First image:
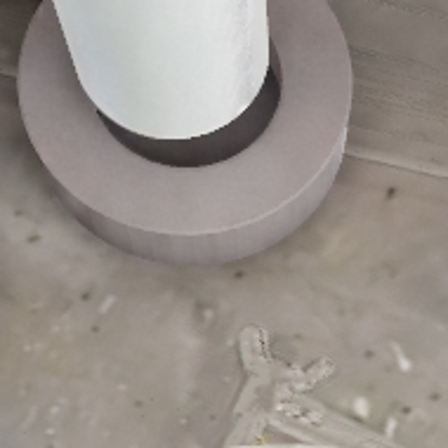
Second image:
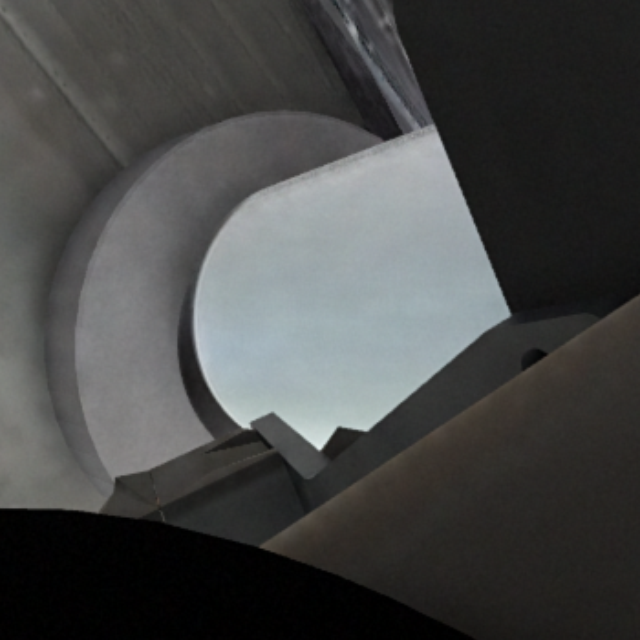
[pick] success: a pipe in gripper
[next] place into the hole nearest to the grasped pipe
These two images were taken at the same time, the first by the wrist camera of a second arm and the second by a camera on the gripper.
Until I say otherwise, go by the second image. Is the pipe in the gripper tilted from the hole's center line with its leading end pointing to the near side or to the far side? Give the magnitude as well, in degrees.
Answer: 0°
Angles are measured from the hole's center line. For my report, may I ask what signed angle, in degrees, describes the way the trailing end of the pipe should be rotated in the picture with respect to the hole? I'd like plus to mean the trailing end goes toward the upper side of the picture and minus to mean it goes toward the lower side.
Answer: -5°
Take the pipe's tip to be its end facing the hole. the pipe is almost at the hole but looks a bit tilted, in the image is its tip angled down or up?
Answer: its tip is angled down.
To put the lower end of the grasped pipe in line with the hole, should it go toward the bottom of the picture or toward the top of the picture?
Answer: Down
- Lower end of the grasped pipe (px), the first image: (172, 54)
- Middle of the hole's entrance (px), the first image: (186, 77)
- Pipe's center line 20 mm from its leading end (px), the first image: (165, 17)
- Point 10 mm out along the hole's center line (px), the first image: (184, 62)
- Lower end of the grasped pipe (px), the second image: (310, 312)
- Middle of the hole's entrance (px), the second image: (300, 335)
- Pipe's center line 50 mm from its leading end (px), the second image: (409, 296)
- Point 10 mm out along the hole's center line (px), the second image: (317, 336)
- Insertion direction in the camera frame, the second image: [-0.52, 0.11, 0.85]
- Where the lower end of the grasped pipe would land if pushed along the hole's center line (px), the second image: (297, 312)
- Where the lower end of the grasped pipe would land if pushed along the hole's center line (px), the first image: (174, 66)
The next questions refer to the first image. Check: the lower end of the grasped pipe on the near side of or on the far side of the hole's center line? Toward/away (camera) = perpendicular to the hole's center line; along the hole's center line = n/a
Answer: Far side
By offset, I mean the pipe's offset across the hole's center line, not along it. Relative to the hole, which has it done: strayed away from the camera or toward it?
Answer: away
